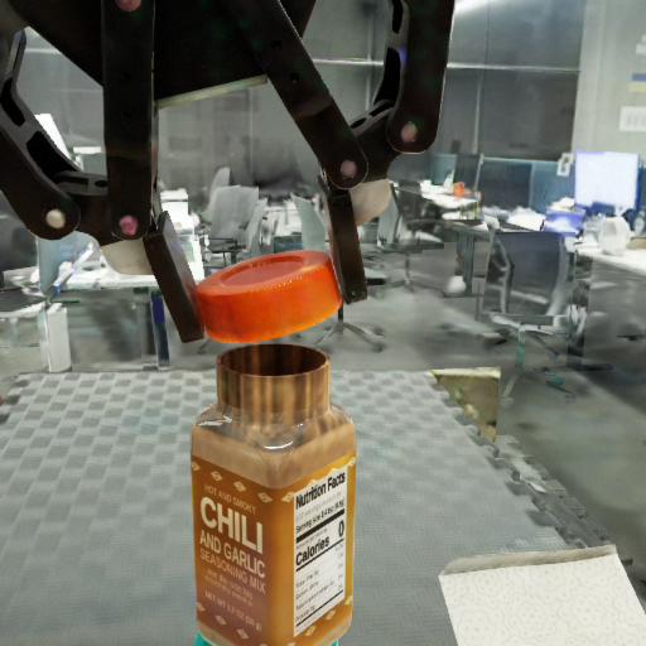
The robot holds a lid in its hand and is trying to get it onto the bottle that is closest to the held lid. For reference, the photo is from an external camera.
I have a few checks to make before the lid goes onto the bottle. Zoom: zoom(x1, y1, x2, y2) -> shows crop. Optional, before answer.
zoom(130, 260, 380, 510)
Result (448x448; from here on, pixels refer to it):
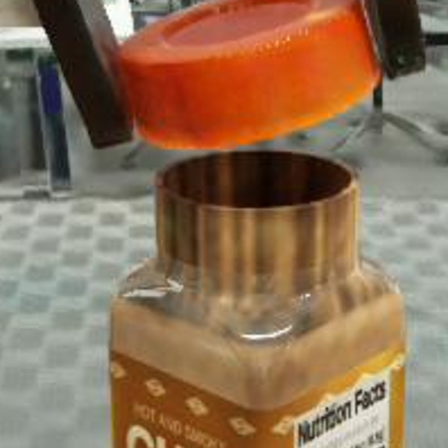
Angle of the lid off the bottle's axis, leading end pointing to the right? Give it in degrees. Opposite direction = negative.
13
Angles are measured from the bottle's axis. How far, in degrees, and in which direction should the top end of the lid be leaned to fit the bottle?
13° to the right
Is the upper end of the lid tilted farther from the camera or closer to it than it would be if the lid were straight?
closer
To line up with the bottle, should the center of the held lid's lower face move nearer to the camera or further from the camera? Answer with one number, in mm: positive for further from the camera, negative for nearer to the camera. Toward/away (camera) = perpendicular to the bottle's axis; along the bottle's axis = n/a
-0.5
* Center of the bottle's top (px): (258,177)
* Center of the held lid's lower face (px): (258,99)
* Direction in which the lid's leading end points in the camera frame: [0.21, 0.92, 0.32]
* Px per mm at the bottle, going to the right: 5.5
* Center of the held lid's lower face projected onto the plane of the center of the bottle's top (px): (259,176)
